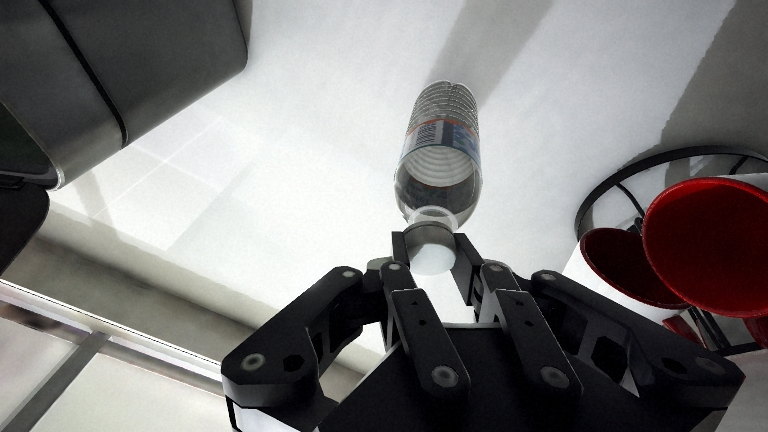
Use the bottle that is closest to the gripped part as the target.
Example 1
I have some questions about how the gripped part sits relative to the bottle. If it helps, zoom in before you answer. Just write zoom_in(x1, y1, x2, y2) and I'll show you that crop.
zoom_in(320, 120, 500, 300)
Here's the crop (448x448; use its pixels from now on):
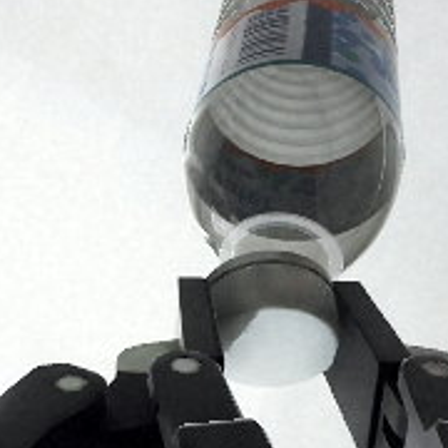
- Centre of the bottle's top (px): (280, 263)
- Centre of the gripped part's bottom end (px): (265, 298)
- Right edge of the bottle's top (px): (342, 270)
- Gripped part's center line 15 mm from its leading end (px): (271, 351)
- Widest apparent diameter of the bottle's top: 124 px
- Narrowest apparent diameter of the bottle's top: 87 px
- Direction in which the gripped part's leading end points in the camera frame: [0.02, -0.68, 0.73]
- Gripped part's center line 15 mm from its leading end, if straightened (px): (259, 350)
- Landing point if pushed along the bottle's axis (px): (275, 219)
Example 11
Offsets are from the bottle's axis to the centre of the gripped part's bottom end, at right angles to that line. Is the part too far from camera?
No
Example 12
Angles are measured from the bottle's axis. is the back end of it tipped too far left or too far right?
right
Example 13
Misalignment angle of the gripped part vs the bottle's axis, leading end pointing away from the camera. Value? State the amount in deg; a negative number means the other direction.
-0.2
